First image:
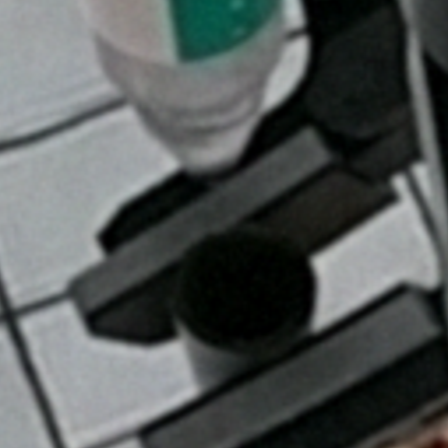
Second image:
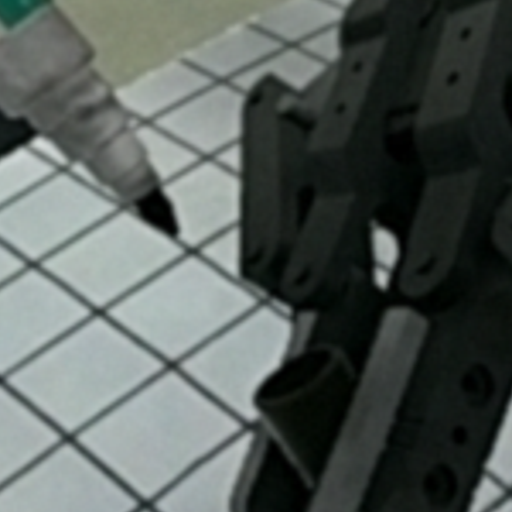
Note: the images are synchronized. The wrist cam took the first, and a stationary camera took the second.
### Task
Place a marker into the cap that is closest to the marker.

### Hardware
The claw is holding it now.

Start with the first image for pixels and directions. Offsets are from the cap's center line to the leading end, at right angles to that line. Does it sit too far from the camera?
Yes.

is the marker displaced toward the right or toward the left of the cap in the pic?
toward the left

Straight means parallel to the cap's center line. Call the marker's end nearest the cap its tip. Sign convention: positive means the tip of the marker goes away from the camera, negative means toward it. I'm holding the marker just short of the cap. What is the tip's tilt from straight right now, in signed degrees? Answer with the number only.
-2

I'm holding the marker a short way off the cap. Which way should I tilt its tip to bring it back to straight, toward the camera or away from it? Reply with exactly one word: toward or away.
away
